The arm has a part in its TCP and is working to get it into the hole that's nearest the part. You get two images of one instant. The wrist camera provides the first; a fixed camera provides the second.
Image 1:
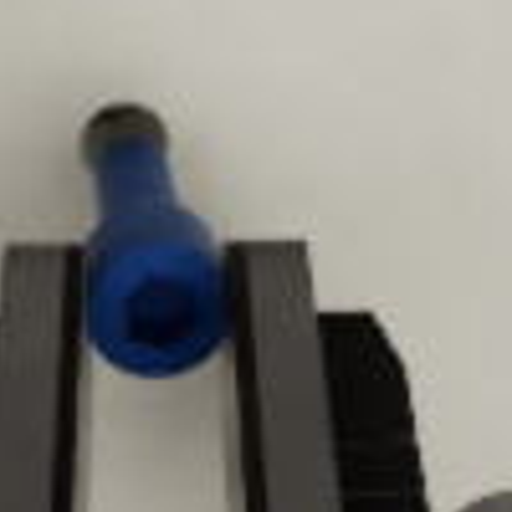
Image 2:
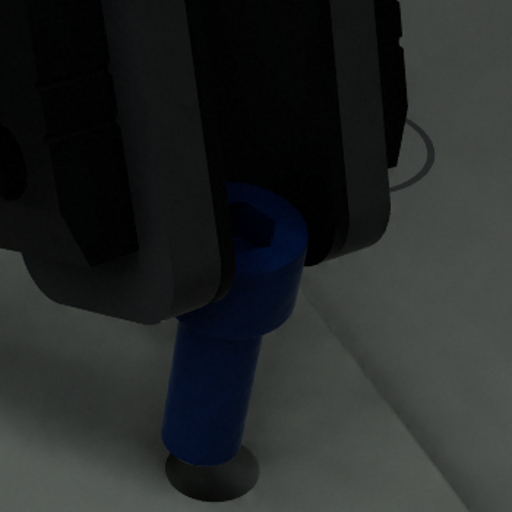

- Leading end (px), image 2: (200, 439)
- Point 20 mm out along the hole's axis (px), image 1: (148, 259)
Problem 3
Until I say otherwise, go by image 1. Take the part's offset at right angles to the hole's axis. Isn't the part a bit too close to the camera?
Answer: No
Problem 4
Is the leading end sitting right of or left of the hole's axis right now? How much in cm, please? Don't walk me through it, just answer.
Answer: 0.0 cm
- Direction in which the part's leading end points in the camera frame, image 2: [-0.12, 0.71, 0.69]
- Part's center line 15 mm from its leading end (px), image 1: (145, 243)
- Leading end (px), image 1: (131, 171)
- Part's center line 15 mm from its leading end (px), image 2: (221, 325)
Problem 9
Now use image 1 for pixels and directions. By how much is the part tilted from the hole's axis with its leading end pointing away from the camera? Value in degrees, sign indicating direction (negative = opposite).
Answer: 6
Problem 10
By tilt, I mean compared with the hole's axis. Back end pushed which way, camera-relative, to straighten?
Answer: Away from the camera.
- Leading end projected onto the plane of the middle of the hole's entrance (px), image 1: (127, 157)
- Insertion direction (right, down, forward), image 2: [-0.03, 0.76, 0.65]
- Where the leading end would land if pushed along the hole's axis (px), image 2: (199, 461)
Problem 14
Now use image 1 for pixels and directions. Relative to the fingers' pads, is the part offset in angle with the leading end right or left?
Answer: Left
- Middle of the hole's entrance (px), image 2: (212, 467)
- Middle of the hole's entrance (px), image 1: (123, 144)
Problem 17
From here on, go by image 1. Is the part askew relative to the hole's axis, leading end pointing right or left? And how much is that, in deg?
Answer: 0°
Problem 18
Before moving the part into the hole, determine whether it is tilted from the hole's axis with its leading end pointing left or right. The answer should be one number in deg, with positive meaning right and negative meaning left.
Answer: 0
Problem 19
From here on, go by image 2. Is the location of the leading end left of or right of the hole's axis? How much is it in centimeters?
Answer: 0.1 cm left
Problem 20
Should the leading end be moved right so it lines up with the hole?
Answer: Yes
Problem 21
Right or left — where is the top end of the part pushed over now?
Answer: It is pushed over to the right.
